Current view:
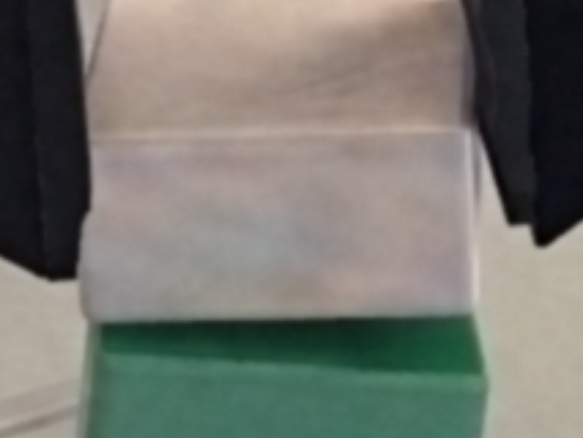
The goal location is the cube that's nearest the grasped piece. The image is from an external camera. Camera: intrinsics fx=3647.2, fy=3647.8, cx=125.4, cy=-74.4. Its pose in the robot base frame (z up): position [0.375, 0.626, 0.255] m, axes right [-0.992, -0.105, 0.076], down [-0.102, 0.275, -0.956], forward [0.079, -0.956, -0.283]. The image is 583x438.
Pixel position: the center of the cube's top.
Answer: (285, 289)

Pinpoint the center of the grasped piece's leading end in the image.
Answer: (290, 229)

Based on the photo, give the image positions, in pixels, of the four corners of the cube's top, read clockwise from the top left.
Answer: (96, 206), (460, 232), (495, 380), (92, 352)

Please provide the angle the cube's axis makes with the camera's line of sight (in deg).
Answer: 68

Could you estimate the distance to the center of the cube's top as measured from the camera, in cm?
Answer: 28.3 cm

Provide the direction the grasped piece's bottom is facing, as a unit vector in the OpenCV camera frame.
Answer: [0.08, 0.92, 0.38]

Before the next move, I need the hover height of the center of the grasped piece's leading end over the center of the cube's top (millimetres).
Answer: 5

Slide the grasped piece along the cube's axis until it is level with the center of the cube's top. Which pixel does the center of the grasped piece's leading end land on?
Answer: (284, 288)

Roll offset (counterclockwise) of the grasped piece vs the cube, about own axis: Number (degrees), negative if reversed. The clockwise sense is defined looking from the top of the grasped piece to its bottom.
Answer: -6

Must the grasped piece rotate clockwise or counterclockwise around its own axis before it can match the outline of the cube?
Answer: Counterclockwise

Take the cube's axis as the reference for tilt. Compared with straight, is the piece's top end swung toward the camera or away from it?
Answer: The top end is swung toward the camera.

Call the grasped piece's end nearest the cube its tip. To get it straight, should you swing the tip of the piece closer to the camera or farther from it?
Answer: closer

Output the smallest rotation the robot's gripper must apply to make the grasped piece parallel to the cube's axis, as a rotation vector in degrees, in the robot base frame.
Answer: [7, -8, 0]

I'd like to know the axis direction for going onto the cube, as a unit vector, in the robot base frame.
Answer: [0.00, 0.00, -1.00]

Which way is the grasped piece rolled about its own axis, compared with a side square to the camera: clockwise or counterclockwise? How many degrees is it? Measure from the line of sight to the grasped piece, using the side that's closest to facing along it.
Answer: 5 degrees clockwise

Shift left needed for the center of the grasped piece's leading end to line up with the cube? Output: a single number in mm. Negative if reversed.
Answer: 0

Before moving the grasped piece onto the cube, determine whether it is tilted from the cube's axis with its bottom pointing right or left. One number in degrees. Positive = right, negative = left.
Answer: 8

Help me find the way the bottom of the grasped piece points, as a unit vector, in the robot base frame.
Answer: [-0.14, -0.12, -0.98]

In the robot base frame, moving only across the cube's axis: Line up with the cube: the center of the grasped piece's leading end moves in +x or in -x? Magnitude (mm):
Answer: 0 mm
